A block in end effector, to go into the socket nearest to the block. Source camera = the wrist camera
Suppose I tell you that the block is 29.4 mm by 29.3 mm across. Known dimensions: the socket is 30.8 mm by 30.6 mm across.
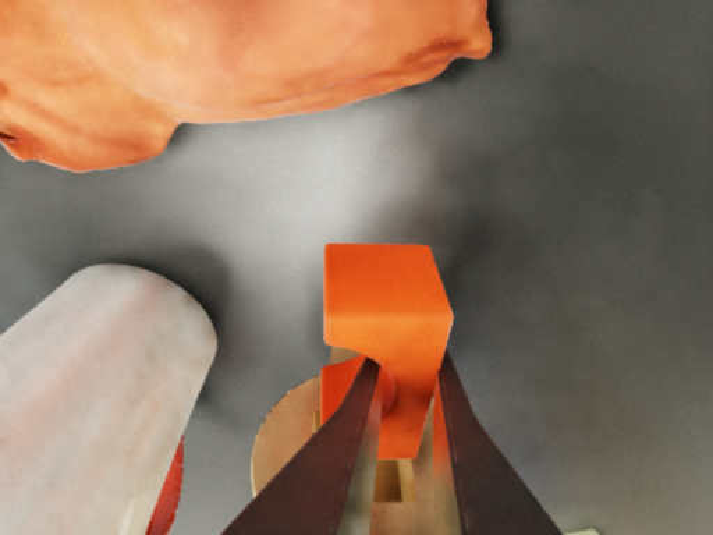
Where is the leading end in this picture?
(365, 419)

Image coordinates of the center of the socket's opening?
(361, 451)

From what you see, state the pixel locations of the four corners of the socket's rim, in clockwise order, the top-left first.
(313, 409), (403, 409), (417, 501), (309, 503)

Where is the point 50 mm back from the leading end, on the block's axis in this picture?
(380, 305)

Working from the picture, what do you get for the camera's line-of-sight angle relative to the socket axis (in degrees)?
31°

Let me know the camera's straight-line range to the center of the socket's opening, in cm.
15.0 cm

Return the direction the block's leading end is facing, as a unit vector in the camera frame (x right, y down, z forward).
[-0.06, 0.80, 0.60]

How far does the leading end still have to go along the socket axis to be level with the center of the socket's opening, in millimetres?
1.7 mm

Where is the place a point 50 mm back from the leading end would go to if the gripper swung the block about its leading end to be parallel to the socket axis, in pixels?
(377, 305)

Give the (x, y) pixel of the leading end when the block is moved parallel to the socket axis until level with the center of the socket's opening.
(365, 422)

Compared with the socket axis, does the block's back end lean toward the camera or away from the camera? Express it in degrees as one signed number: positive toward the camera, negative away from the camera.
0

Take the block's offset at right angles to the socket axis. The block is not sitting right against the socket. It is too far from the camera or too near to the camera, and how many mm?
Too far from the camera, by 10.8 mm.

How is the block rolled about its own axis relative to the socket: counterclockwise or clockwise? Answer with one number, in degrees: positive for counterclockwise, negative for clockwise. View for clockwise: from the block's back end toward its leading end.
+1

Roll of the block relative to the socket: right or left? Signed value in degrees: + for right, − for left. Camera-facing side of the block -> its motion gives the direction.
+1

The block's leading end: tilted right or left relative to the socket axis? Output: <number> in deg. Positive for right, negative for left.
-1

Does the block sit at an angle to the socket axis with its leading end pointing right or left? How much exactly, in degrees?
Left, 1°

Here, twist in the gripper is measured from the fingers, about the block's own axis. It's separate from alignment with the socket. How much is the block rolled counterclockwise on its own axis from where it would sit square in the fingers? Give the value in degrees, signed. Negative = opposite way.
+11
